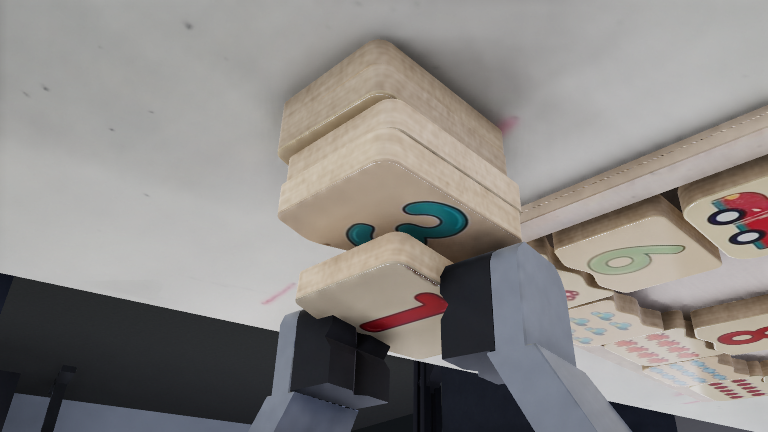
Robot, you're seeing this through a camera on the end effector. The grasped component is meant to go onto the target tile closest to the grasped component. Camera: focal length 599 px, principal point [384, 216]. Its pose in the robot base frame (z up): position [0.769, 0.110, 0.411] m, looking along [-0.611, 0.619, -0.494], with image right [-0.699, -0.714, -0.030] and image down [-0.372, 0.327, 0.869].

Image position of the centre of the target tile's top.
[399, 233]
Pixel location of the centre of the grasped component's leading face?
[406, 291]
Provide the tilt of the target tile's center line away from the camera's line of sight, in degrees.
62.0°
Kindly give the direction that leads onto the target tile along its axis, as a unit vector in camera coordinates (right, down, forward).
[0.03, -0.87, 0.49]
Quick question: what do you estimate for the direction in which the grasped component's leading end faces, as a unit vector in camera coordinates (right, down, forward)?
[0.07, -0.83, 0.55]
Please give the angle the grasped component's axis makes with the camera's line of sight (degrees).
63.6°
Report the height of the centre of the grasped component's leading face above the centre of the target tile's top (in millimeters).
3.6 mm
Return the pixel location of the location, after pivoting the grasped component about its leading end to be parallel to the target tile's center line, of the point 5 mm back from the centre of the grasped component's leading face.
[406, 316]
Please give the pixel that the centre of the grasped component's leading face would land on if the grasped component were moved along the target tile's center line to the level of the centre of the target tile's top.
[406, 274]
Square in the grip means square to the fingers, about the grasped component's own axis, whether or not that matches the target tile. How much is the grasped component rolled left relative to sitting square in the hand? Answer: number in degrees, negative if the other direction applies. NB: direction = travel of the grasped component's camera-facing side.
5.1
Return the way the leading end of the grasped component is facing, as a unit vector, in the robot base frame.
[-0.07, 0.02, -1.00]
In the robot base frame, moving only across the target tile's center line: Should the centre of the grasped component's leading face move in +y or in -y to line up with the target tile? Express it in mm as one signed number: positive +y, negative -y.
-10.5
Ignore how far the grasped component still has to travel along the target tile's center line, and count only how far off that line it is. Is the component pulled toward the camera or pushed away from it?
pushed
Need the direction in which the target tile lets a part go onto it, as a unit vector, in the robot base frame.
[0.00, 0.00, -1.00]
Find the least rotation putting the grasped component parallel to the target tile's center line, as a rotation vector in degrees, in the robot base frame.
[-1, -4, 0]
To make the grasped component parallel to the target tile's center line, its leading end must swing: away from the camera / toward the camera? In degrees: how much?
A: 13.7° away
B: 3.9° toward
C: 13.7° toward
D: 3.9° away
B
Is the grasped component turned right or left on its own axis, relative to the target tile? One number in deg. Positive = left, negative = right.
-1.0
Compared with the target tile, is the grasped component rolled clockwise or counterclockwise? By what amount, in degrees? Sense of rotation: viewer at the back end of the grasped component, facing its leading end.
clockwise, 1.0°
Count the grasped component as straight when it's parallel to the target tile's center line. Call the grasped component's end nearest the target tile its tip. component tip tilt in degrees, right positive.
2.1
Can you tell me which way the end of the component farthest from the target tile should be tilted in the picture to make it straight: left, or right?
Right
